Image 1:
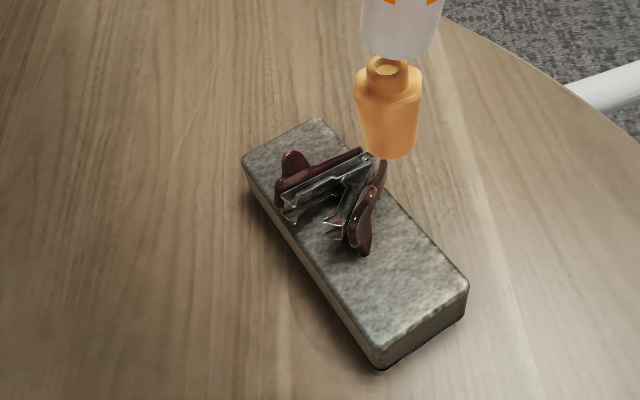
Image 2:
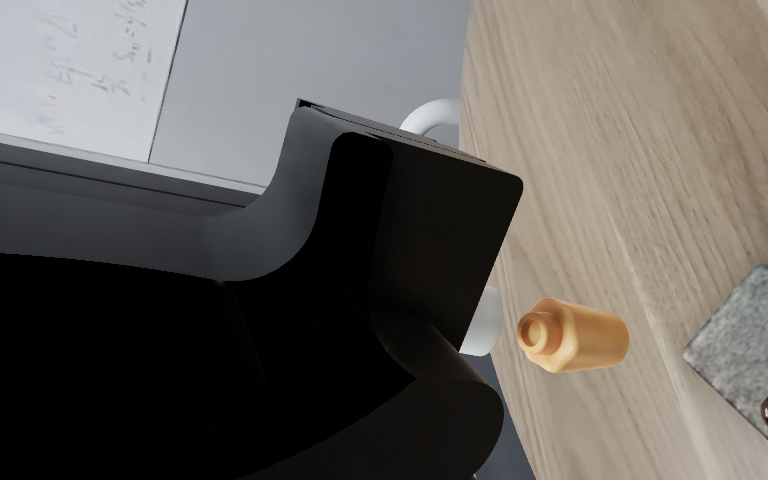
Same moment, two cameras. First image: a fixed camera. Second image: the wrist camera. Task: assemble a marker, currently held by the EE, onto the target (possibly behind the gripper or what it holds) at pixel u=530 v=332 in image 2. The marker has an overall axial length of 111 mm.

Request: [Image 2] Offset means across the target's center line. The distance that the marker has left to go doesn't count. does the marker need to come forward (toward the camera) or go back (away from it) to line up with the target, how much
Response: forward, 3.3 mm
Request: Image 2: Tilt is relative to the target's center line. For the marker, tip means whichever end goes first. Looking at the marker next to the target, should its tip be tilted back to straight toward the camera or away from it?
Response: Its tip should be tilted back away from the camera.
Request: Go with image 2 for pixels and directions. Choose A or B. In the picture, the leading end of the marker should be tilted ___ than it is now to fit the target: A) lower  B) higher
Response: B
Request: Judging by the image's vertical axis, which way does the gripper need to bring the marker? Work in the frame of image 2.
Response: Down
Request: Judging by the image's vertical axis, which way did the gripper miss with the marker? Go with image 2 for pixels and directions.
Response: Up
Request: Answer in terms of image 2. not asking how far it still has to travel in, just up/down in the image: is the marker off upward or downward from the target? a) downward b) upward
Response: b
